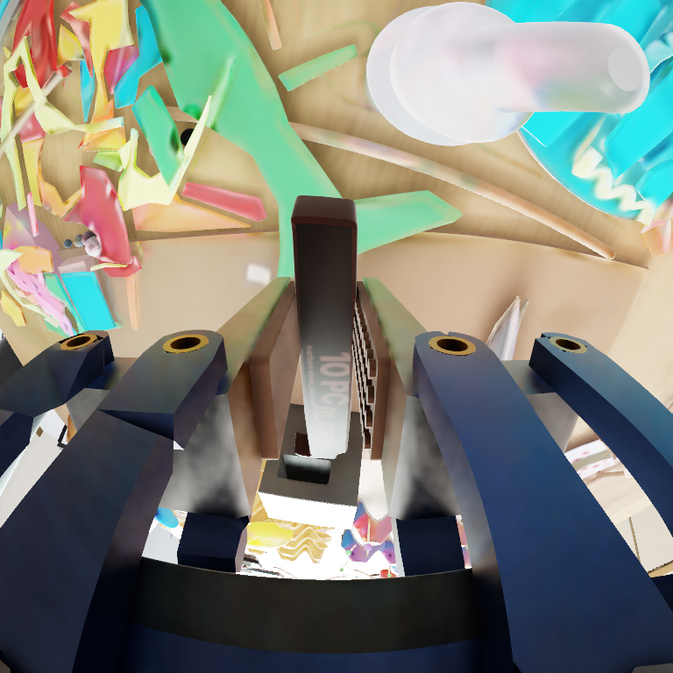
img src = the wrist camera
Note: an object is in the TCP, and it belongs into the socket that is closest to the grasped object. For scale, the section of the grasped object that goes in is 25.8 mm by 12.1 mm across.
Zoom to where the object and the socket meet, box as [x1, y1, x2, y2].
[160, 280, 440, 560]
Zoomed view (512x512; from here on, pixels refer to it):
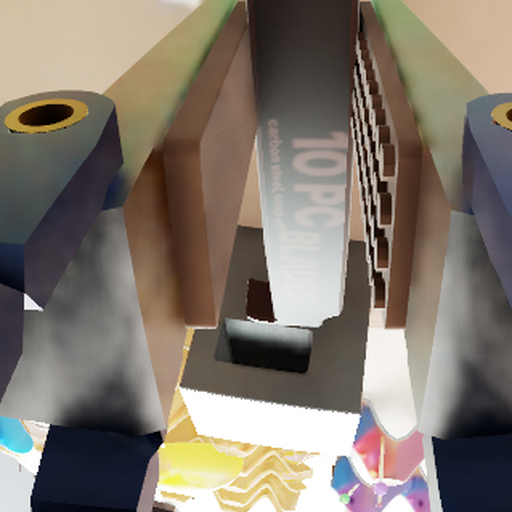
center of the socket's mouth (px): (264, 345)
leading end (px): (295, 308)
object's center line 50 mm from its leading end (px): (291, 218)
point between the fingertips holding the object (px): (303, 64)
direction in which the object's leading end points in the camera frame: [-0.02, 0.66, 0.75]
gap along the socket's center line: 2.4 cm
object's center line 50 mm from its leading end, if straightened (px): (296, 196)
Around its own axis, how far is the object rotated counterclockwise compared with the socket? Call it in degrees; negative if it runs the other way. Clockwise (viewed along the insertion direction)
7
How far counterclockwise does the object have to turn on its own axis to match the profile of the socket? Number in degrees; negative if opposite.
-7
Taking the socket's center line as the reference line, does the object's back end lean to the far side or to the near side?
near side
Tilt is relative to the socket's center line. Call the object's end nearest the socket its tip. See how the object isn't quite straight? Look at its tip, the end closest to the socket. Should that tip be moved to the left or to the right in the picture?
Left
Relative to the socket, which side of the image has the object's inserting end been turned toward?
Right
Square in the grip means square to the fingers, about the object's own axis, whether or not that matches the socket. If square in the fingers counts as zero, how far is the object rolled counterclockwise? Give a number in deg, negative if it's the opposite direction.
-1
